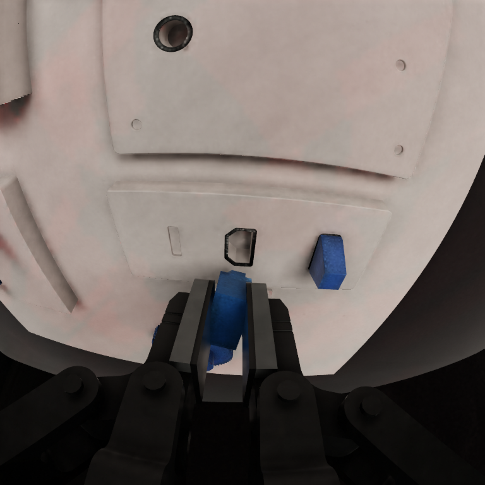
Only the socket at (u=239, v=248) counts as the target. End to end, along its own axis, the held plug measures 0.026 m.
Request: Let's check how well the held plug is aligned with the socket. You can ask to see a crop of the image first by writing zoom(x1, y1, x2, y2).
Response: zoom(130, 180, 320, 370)
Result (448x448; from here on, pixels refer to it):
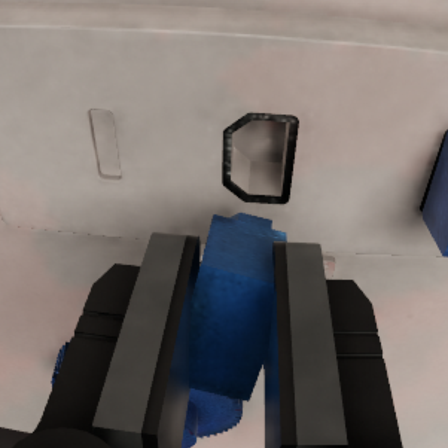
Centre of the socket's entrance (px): (258, 161)
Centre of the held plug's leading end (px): (237, 255)
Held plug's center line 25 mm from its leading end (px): (229, 333)
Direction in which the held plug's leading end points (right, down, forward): [0.00, -0.28, 0.96]
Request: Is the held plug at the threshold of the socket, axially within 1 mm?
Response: No
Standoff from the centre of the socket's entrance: 11.4 mm
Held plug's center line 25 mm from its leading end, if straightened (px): (226, 380)
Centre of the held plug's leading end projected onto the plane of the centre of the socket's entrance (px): (241, 209)
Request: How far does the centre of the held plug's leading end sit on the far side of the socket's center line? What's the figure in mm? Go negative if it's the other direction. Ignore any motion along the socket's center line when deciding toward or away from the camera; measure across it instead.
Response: +13.0
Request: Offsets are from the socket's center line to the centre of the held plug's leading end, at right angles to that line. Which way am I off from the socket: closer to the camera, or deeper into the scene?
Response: Deeper into the scene.
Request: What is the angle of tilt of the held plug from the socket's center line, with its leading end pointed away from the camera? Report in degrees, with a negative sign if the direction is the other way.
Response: +25
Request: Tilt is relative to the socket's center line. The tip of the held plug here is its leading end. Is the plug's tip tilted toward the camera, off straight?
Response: No.
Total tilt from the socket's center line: 25 degrees
